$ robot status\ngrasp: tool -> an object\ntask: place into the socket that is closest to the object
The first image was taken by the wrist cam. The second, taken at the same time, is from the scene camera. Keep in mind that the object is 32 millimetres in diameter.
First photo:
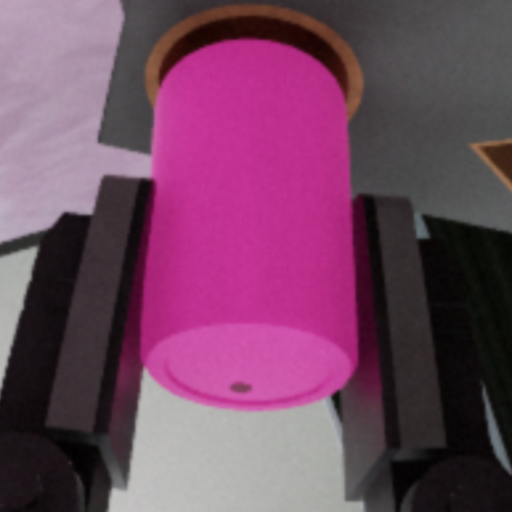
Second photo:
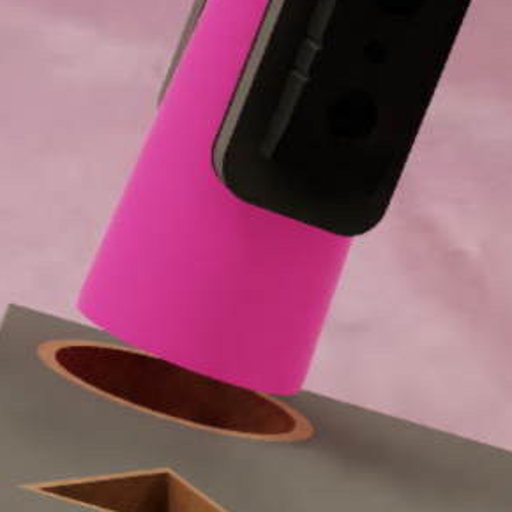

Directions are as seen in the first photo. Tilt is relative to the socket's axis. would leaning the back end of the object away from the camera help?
yes

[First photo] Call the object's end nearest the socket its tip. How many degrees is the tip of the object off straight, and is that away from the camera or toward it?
5°, away from the camera

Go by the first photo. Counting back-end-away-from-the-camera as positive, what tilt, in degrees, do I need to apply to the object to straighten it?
5 degrees
